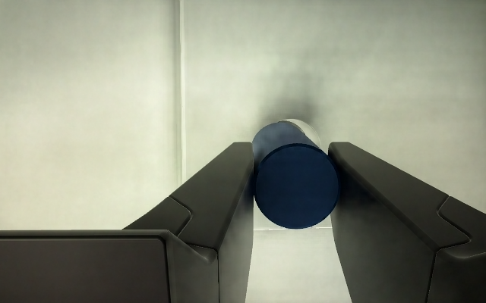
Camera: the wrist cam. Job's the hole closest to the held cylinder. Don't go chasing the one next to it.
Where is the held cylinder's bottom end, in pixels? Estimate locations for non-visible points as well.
(279, 151)
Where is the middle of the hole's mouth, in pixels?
(291, 148)
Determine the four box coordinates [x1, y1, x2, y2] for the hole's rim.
[262, 118, 319, 177]
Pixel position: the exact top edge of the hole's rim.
(291, 118)
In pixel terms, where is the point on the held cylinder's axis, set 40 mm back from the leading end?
(292, 178)
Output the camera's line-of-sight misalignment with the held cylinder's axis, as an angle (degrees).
9°
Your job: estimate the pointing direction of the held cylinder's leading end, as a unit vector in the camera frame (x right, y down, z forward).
[0.00, -0.13, 0.99]
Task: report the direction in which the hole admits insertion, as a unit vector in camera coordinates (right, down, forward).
[-0.12, -0.03, 0.99]
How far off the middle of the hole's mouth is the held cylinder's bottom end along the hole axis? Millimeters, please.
Hard to tell from nearly end-on: roughly 0 to 14 mm. A look from the side would settle it.
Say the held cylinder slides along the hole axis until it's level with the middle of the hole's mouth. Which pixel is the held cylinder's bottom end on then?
(275, 150)
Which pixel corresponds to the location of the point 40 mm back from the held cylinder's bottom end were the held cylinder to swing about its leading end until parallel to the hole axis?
(317, 157)
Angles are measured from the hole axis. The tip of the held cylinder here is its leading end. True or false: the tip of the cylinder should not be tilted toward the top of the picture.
True
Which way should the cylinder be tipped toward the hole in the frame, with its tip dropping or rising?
dropping
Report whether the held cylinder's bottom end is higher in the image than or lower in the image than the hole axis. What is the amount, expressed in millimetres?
lower, 0.7 mm
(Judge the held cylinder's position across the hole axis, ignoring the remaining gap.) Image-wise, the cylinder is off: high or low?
Low
